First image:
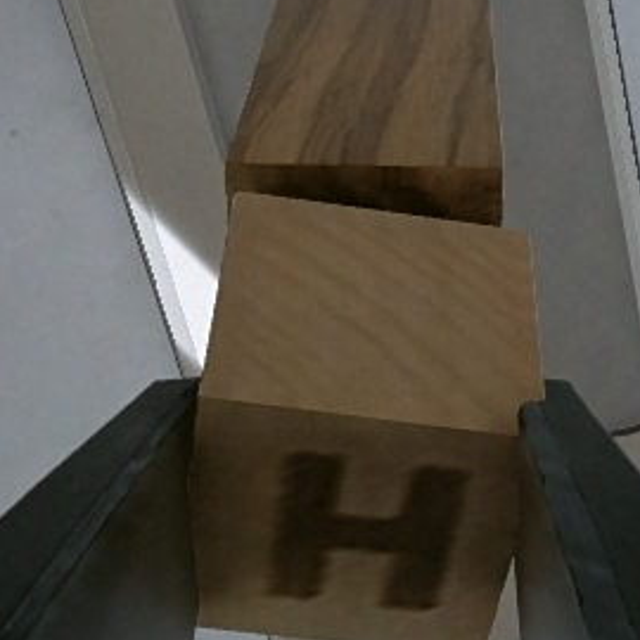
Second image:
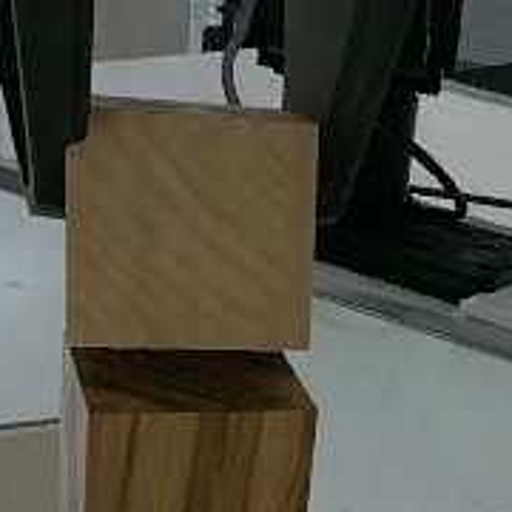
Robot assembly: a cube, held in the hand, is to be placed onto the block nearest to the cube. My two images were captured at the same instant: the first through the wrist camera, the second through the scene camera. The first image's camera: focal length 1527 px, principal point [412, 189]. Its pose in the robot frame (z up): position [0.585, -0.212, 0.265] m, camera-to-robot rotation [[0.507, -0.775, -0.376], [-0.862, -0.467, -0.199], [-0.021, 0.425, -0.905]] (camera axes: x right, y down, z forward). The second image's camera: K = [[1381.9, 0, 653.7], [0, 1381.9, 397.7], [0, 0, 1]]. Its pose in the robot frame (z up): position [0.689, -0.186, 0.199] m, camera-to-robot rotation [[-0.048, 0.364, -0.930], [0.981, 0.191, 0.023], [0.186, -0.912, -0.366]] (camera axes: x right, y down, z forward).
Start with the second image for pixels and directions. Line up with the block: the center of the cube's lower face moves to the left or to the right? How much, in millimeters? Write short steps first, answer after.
Leading end at [189, 326], block at [188, 367]
Gap along the axis ≈ 5.7 mm
Pushed straight on, it lands at [186, 365]
Its miss has a component of 1.7 px to the left
Scale that way ≈ 7.63 px/mm
Offset = 1.7 / 7.63 = 0.2 mm
=> 0.2 mm right
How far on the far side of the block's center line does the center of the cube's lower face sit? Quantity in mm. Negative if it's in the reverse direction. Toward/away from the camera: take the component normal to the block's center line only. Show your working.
The second image: leading end at [189, 326], block at [188, 367]
The first image: leading end at [362, 322], block at [364, 288]
Let g be the gap along the axis, d the offset away from the second image's camera, and s the offset to the right in the second image
s ≈ -0.2 mm
In the second image it looks 5.6 mm out along the axis: 0.92 g + 0.39 d = 5.6
In the first image it looks 3.5 mm out along the axis: 0.49 g + 0.87 d - 0.09 s = 3.5
Solving: g = 5.8 mm, d = 0.8 mm
=> 0.8
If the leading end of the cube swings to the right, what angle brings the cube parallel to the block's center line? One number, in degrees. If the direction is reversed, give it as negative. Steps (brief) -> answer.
Leading end at [189, 326]
20 mm back along its center line: [191, 180]
If it were straight, that would be at [198, 185]
The difference has a component of 7.7 px to the left
At about 7.97 px/mm, that's 7.7 / 7.97 = 1.0 mm
Its back end leans asin(1.0 / 20) = 3° that way, so its leading end points to the right
=> -3
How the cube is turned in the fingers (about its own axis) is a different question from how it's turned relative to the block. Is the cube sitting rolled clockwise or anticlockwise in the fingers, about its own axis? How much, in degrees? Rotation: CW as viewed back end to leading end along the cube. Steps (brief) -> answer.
Across its leading end, its midline runs from [72, 323] to [299, 329]
Square in the fingers, that would run from [73, 327] to [297, 326]
So it's rolled about 9° clockwise
=> 9 degrees clockwise
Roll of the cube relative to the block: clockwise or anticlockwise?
clockwise
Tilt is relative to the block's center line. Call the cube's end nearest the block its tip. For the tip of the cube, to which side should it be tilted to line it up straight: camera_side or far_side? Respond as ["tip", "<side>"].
["tip", "far_side"]
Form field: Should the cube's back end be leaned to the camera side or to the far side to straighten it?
The back end should be leaned 10° to the camera side.
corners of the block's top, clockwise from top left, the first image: [221, 161], [506, 166], [497, 407], [233, 401]
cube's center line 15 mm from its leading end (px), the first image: [357, 423]
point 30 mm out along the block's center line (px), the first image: [347, 451]
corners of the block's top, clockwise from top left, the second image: [61, 327], [271, 329], [321, 409], [87, 414]
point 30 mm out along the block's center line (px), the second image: [202, 155]
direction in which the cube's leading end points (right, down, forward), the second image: [-0.09, 0.97, 0.23]
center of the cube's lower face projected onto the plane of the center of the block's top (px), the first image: [365, 295]
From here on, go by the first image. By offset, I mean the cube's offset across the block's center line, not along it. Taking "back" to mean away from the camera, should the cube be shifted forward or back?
forward
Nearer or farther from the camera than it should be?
farther
